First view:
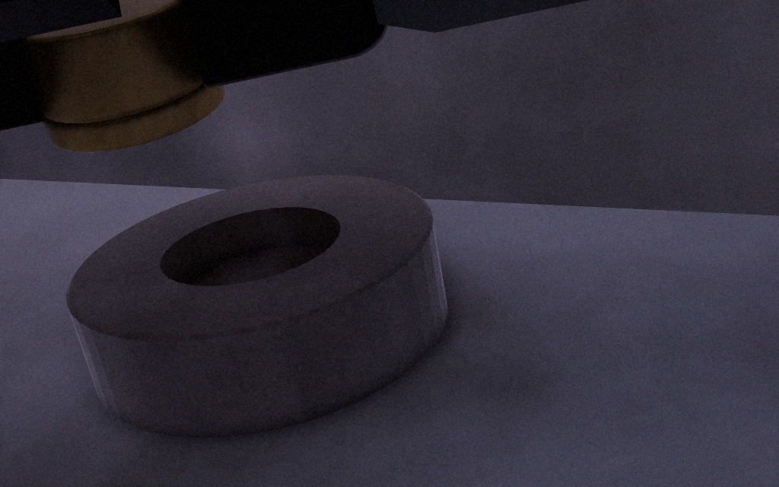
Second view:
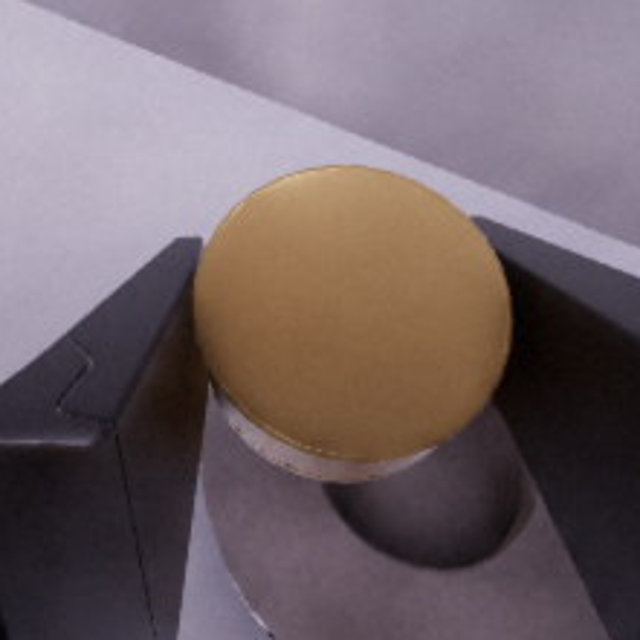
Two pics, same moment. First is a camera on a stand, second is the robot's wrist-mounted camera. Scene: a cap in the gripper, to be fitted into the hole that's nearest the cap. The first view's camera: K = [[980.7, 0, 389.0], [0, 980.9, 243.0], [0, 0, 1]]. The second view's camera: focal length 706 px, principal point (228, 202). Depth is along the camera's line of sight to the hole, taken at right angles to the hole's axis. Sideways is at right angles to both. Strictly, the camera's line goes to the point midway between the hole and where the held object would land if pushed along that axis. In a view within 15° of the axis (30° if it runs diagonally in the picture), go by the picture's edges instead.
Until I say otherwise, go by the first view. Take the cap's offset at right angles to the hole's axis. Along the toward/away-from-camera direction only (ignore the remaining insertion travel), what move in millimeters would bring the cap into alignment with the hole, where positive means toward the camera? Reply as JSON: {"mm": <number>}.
{"mm": 11.3}
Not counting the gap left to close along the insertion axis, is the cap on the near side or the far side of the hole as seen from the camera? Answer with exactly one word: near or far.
far
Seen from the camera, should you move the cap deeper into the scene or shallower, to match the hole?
Shallower
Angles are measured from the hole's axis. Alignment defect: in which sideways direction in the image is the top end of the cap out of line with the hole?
Left
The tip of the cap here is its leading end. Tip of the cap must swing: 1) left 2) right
1
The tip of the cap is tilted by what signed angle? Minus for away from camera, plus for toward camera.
-5°
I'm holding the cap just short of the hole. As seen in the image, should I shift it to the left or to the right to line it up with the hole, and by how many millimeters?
To the right, 15.6 mm
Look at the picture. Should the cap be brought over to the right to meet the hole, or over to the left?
right
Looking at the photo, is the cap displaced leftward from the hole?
Yes
